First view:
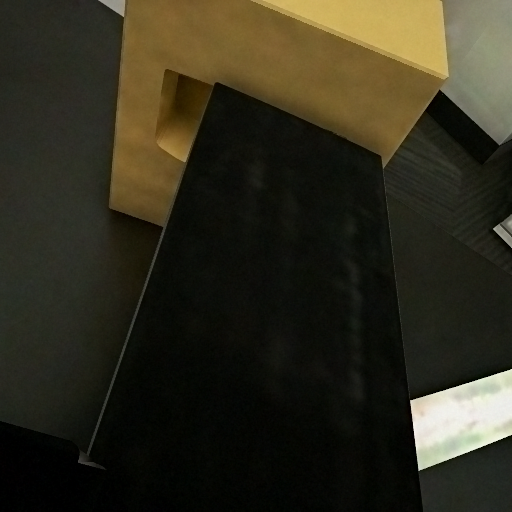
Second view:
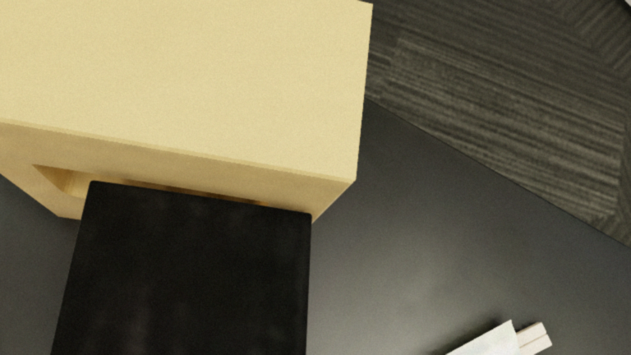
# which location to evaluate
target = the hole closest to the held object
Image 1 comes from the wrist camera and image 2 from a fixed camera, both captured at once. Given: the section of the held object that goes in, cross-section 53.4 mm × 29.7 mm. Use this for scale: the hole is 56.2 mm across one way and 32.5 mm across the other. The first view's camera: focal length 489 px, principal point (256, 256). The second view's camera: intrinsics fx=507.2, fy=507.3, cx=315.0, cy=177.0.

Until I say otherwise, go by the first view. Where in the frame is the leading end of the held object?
(281, 156)
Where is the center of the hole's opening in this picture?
(244, 144)
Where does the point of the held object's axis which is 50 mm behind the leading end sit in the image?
(265, 277)
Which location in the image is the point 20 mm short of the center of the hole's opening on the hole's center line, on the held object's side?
(229, 187)
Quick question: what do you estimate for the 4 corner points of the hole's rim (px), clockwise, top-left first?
(165, 66), (349, 137), (308, 207), (151, 150)
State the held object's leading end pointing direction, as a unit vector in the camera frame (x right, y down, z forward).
[0.11, -0.72, 0.69]
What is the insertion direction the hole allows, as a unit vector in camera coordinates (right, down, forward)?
[0.19, -0.77, 0.61]
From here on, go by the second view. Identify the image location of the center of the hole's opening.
(159, 199)
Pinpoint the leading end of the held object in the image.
(201, 213)
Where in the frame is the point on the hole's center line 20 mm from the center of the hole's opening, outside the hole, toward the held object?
(143, 273)
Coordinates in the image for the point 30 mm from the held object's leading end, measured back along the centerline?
(185, 330)
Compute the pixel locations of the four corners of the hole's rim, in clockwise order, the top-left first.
(29, 162), (269, 202), (257, 226), (66, 196)
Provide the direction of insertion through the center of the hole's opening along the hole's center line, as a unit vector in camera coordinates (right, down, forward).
[0.12, -0.95, 0.30]
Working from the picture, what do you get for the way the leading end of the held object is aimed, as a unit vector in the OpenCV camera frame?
[0.04, -0.92, 0.40]
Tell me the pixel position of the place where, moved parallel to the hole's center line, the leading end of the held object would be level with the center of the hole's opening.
(203, 203)
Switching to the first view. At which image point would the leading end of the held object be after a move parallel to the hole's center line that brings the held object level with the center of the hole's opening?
(282, 150)
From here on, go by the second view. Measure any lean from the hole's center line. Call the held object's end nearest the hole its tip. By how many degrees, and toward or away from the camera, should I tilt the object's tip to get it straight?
7 degrees, toward the camera.
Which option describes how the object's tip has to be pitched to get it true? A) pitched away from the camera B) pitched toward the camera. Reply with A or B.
B
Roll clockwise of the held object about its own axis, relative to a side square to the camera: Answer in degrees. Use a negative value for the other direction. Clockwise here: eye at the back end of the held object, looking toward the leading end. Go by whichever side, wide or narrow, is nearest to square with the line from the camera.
3
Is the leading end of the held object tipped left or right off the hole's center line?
Left
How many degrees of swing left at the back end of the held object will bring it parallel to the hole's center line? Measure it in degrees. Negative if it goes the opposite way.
2
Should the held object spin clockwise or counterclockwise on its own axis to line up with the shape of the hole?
Counterclockwise
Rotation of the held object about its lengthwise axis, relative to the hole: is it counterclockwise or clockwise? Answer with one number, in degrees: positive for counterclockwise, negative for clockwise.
-5
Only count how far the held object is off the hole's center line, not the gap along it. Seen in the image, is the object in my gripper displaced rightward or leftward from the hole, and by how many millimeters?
Rightward, 12 mm
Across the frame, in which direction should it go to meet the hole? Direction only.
left
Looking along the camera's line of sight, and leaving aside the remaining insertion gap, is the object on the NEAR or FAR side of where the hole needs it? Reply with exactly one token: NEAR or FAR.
NEAR
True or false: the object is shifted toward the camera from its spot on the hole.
True
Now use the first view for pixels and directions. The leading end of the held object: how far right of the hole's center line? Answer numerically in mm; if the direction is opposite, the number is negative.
12
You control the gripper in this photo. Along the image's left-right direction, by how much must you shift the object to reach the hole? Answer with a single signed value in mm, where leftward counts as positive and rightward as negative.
+12 mm
